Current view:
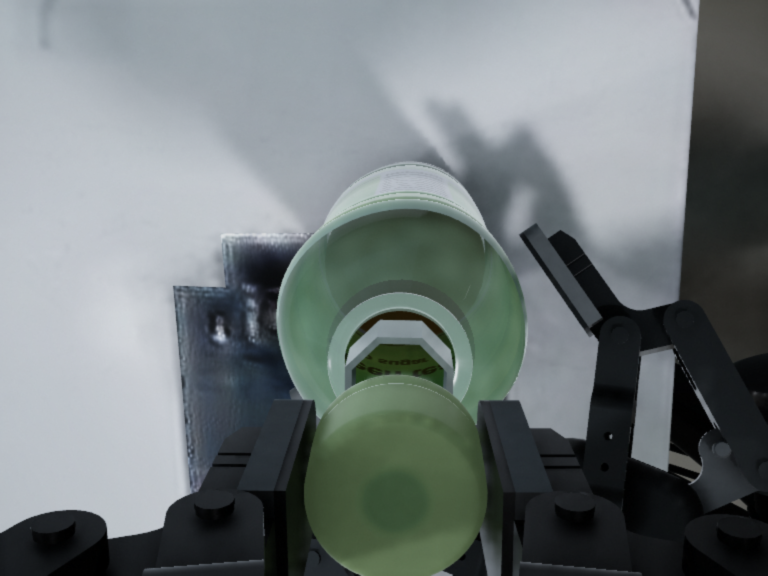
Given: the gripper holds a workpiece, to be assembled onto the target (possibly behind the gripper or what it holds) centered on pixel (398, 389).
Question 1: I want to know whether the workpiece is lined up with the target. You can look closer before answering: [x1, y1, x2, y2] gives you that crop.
[280, 270, 560, 550]
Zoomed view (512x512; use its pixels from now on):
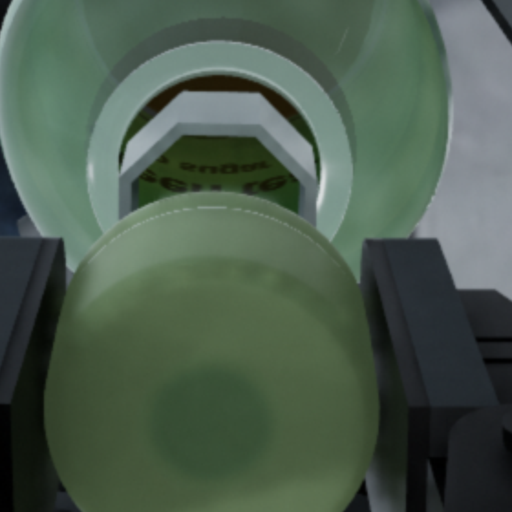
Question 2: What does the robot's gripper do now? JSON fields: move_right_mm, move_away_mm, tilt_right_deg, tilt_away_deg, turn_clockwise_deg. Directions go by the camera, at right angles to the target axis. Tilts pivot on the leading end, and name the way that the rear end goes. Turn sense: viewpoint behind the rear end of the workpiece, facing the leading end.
{"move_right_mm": -0.2, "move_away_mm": -1.5, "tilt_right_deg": 0, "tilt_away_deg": -1, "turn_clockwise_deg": 0}
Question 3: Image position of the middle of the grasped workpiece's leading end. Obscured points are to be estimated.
(213, 338)
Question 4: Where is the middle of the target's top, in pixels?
(217, 219)
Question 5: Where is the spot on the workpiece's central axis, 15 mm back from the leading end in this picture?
(211, 408)
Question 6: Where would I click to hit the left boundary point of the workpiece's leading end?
(59, 330)
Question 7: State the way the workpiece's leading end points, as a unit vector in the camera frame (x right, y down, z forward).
[0.03, -0.22, 0.98]
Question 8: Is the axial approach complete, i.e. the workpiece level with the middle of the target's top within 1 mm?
No
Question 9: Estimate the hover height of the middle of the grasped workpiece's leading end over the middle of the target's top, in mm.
31.2 mm
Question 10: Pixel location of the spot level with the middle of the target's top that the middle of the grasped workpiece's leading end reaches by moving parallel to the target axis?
(218, 232)
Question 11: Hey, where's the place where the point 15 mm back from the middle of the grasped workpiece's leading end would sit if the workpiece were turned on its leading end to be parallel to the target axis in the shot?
(210, 406)
